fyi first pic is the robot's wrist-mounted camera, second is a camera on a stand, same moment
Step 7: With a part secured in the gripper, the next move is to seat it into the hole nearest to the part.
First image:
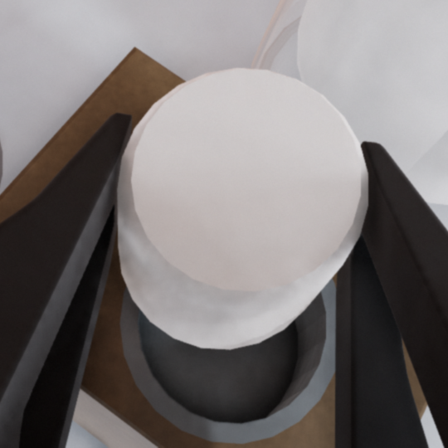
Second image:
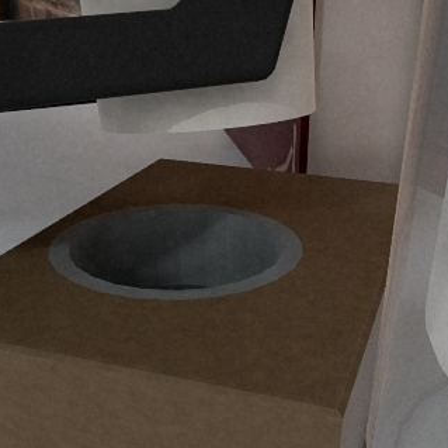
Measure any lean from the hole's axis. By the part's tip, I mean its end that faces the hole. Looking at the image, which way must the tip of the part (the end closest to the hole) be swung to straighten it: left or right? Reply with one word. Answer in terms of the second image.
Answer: left
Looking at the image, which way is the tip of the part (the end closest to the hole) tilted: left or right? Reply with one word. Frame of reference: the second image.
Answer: right
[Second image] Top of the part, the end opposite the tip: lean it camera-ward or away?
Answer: Camera-ward
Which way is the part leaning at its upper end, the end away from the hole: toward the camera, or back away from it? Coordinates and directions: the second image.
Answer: Back away from it
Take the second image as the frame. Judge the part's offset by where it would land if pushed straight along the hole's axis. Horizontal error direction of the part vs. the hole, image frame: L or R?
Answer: R
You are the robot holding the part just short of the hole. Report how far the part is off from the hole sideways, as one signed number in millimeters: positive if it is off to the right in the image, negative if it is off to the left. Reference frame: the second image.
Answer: +6.5 mm
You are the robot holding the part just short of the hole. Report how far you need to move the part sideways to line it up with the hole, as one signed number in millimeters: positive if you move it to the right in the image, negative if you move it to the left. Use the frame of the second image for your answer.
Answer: -6.5 mm
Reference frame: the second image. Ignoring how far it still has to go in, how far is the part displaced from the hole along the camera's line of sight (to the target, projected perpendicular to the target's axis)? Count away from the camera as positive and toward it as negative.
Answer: +7.9 mm
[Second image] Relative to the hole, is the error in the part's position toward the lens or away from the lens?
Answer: Away from the lens
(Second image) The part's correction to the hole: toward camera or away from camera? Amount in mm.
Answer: Toward camera, 7.9 mm.
